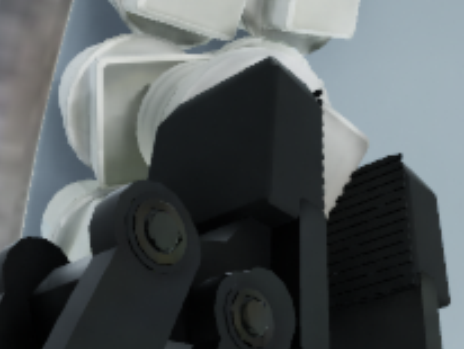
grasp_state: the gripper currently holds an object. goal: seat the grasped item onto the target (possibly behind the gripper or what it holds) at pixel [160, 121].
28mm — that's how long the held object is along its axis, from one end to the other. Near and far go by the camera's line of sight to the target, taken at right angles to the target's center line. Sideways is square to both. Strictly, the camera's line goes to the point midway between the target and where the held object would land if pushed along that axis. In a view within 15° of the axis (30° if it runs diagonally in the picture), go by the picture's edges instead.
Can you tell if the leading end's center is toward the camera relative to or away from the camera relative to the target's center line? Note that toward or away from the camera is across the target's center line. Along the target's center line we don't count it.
away
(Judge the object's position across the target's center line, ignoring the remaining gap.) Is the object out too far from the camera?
Yes
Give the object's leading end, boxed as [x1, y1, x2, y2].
[133, 59, 244, 182]
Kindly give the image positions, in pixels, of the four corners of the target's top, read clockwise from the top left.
(98, 58), (219, 53), (215, 175), (100, 193)
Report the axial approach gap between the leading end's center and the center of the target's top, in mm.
5.0 mm
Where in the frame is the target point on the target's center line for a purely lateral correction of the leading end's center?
(173, 128)
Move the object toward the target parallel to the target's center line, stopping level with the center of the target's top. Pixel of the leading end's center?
(177, 115)
